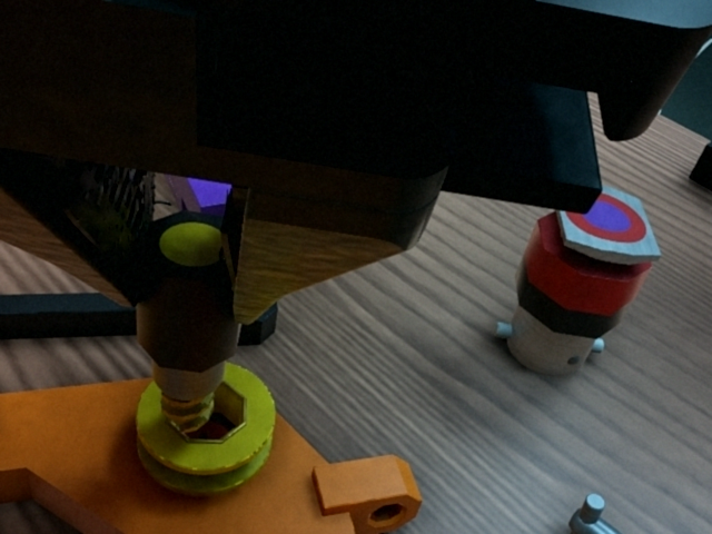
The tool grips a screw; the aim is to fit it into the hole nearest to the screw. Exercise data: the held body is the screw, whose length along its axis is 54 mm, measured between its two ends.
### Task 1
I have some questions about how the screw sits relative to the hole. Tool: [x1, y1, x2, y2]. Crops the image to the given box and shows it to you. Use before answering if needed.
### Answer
[50, 274, 310, 534]
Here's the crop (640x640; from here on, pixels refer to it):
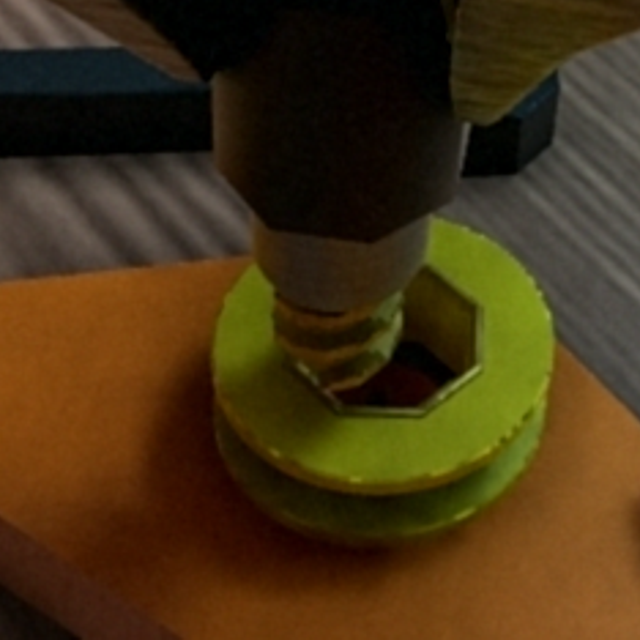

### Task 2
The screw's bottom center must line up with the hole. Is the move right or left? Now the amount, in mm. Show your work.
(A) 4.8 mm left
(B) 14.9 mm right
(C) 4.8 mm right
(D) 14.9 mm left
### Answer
Bottom at (336,345), hole at (386,334)
Gap along the axis ≈ 4.1 mm
Pushed straight in, it lands at (335,371)
Its miss has a component of 49.1 px left
Scale that way ≈ 10.21 px/mm
Offset = 49.1 / 10.21 = 4.8 mm
=> C

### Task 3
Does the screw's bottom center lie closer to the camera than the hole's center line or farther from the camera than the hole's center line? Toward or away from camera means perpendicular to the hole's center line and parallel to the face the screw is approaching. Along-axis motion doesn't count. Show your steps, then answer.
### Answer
Bottom at (336,345), hole at (386,334)
Gap along the axis ≈ 4.1 mm
Pushed straight in, it lands at (335,371)
Its miss has a component of 36.3 px closer to the camera
Scale that way ≈ 8.11 px/mm
Offset = 36.3 / 8.11 = 4.5 mm
=> Closer
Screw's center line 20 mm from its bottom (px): (342,209)
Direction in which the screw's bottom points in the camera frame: [-0.17, 0.74, 0.65]
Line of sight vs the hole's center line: 38°
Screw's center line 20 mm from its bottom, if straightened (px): (338,207)
